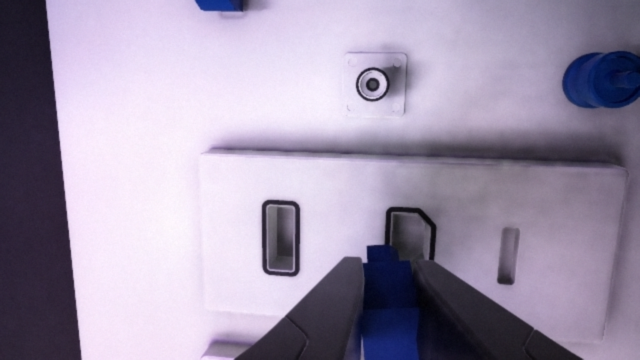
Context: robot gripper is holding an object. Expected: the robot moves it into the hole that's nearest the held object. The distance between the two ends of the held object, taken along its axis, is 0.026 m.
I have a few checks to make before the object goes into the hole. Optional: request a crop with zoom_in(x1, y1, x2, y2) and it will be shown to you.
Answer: zoom_in(260, 140, 480, 360)
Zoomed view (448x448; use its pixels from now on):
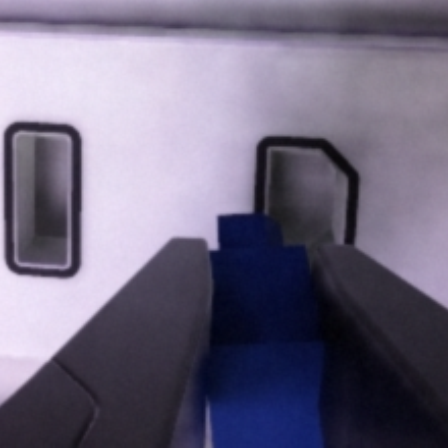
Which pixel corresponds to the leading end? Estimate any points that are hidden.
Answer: (251, 265)
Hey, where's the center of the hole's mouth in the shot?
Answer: (304, 216)
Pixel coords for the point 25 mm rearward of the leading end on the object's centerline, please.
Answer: (266, 412)
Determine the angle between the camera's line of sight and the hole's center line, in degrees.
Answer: 20°
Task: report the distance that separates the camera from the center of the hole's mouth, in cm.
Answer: 13.1 cm
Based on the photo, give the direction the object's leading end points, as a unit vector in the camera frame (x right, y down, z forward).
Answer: [0.06, -0.44, 0.89]
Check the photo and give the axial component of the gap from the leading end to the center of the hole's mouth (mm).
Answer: 9.5 mm
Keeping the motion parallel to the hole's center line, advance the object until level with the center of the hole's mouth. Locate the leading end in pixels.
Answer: (251, 239)
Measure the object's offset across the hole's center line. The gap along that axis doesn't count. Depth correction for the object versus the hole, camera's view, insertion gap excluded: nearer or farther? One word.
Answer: nearer
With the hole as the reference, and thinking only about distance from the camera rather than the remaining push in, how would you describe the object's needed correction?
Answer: Closer to the camera
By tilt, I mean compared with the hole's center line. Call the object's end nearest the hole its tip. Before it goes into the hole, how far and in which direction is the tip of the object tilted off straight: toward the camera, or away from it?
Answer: 15° toward the camera
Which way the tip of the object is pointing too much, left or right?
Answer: It points too much to the left.
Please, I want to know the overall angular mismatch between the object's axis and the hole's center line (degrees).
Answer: 15°
